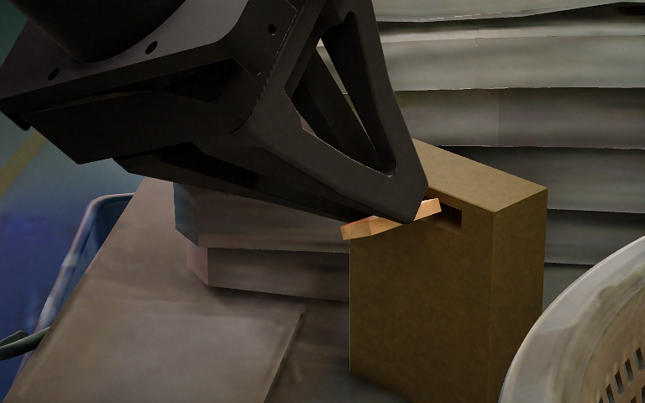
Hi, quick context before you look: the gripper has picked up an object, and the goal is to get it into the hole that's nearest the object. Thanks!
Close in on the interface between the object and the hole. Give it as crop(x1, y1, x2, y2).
crop(320, 90, 520, 290)
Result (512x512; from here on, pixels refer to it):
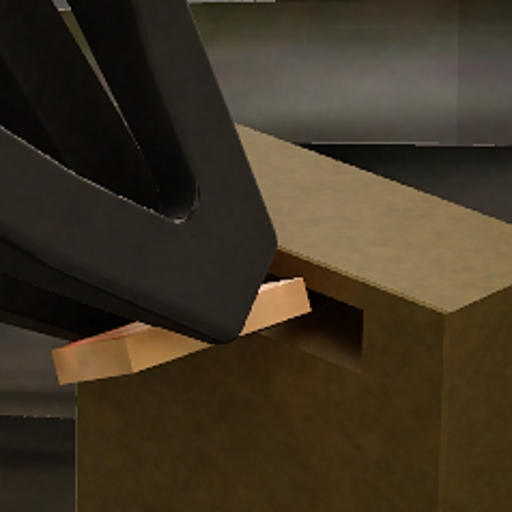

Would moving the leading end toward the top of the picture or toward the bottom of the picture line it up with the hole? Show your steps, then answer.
Leading end at (269, 300), hole at (310, 321)
Gap along the axis ≈ 3.0 mm
Pushed straight in, it lands at (288, 292)
Its miss has a component of 35.2 px toward the top of the picture
Scale that way ≈ 9.13 px/mm
Offset = 35.2 / 9.13 = 3.9 mm
So: down

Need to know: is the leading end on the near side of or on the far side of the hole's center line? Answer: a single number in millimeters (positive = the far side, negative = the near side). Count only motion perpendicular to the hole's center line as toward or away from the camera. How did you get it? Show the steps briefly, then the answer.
Leading end at (269, 300), hole at (310, 321)
Gap along the axis ≈ 3.0 mm
Pushed straight in, it lands at (288, 292)
Its miss has a component of 8.4 px to the far side
Scale that way ≈ 6.21 px/mm
Offset = 8.4 / 6.21 = 1.4 mm
So: +1.4

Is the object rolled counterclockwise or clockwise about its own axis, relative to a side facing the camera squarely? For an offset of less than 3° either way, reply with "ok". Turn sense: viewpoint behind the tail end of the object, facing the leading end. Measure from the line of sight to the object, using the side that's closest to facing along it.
clockwise

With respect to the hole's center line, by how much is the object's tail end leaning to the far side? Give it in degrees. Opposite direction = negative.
-3

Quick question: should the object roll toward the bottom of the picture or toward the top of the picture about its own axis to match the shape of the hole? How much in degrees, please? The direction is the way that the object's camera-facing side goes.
25° down
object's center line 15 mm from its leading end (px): (177, 332)
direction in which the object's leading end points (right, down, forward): [0.70, -0.22, 0.68]
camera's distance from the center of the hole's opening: 54.3 cm
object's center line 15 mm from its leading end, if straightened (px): (175, 342)
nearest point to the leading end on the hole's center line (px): (291, 329)
